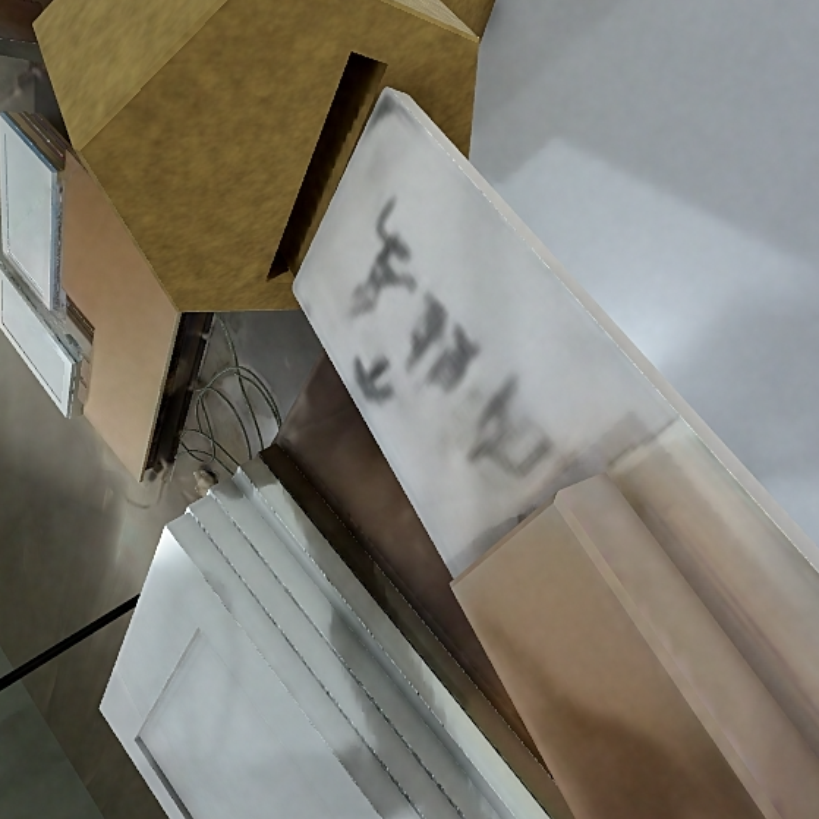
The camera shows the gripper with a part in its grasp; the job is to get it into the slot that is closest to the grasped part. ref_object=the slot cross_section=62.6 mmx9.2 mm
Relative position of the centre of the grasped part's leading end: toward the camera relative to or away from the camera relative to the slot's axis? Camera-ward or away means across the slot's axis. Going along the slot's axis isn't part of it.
Away
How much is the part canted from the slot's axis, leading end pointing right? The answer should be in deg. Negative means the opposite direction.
-1
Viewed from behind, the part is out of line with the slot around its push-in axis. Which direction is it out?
Clockwise
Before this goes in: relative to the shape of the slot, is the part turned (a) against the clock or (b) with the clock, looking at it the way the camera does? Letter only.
b
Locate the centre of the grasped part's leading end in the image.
(341, 198)
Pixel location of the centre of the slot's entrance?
(319, 185)
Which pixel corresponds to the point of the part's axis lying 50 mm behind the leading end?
(443, 349)
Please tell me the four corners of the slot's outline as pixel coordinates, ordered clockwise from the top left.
(351, 51), (388, 64), (296, 282), (265, 282)
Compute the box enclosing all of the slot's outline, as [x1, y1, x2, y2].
[265, 51, 388, 282]
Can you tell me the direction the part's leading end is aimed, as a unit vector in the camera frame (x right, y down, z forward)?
[-0.50, -0.74, 0.44]
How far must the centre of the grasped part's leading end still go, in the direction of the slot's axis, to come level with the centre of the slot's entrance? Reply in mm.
3 mm
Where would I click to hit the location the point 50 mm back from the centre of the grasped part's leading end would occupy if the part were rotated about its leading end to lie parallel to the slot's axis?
(440, 351)
